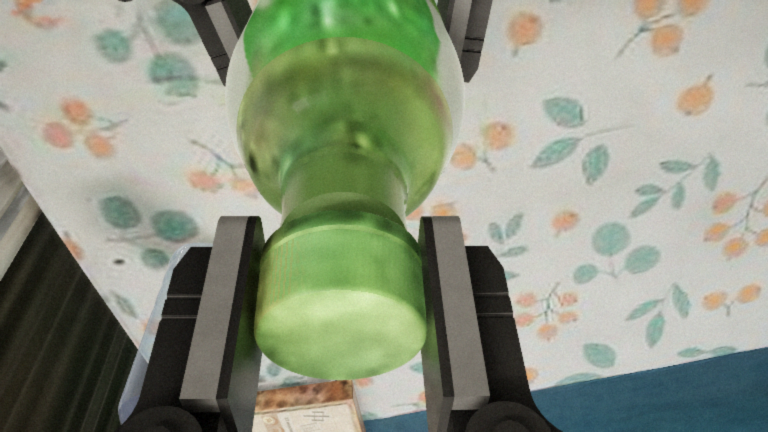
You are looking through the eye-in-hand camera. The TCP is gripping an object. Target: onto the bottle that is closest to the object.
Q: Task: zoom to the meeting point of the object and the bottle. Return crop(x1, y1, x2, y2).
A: crop(210, 120, 480, 390)
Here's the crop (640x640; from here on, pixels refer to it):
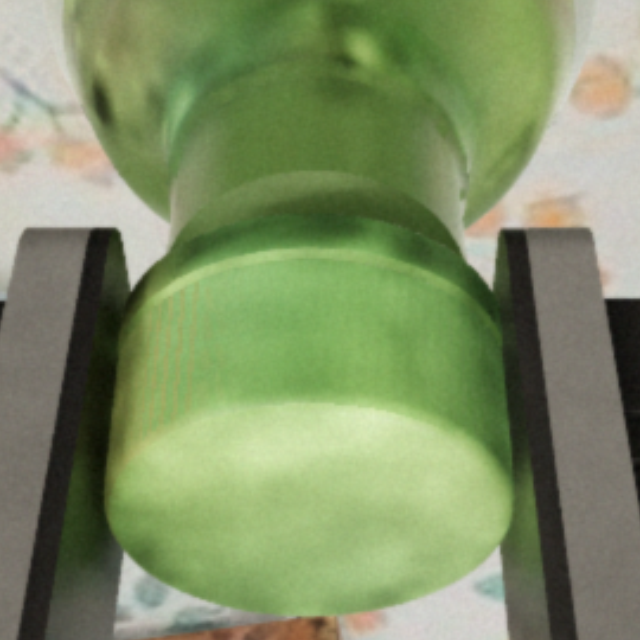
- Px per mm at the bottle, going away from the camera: 9.3
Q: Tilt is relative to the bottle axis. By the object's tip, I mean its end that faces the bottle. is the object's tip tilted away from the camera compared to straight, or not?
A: no
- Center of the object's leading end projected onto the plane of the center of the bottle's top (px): (314, 299)
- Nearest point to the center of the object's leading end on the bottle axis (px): (315, 337)
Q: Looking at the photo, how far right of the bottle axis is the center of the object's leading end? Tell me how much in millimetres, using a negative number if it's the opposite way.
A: -0.1
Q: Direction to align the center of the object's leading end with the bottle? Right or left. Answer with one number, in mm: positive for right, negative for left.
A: 0.1
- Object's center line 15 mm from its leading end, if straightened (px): (309, 479)
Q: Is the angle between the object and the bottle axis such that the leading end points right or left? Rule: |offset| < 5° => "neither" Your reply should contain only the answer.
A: neither
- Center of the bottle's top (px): (316, 296)
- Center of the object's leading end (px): (313, 340)
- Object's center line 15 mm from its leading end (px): (311, 502)
